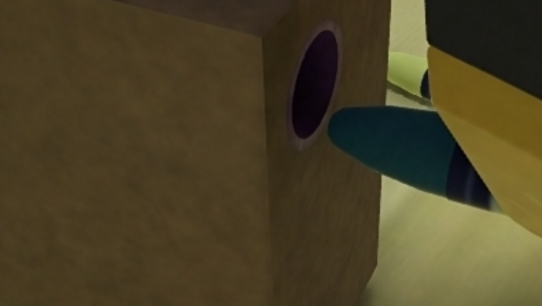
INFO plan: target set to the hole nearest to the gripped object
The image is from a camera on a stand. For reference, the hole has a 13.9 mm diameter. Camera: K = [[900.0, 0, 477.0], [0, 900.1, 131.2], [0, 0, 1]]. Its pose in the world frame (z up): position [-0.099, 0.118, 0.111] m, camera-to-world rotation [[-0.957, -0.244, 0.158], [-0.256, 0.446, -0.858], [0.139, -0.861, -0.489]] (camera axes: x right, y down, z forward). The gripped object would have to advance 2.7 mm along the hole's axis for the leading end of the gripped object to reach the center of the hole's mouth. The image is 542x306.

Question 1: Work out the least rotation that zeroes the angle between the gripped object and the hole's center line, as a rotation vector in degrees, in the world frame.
[0, 0, 1]
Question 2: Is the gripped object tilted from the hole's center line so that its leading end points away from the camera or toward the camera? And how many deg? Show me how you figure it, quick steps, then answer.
If it were straight, the gripped object would be seen about 72° from end-on
It's seen about 71° from end-on
Its tail end leans 72 - 71 = 1° toward the camera, so its leading end points away from the camera
So: away, 1°
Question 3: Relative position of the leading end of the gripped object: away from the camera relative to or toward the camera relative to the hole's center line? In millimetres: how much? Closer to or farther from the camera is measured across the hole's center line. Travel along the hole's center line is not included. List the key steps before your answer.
Leading end at (332, 124), hole at (316, 84)
Gap along the axis ≈ 2.7 mm
Pushed straight in, it lands at (312, 119)
Its miss has a component of 5.7 px away from the camera
Scale that way ≈ 2.72 px/mm
Offset = 5.7 / 2.72 = 2.1 mm
So: away, 2.1 mm
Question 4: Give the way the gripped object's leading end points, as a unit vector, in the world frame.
[1.00, -0.02, 0.00]
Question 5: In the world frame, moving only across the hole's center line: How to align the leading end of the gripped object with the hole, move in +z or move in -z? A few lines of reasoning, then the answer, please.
Move down in the image ≈ -4.3 mm, along [0.00, 0.51, -0.86]
Move away from the camera ≈ -2.1 mm, along [0.00, -0.86, -0.51]
z: -4.3 × -0.86 + -2.1 × -0.51 = 4.8 mm
So: +z
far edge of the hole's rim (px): (333, 90)
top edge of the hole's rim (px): (330, 30)
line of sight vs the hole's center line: 70°
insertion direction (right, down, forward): [-0.96, -0.24, 0.16]
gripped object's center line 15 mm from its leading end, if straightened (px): (446, 154)
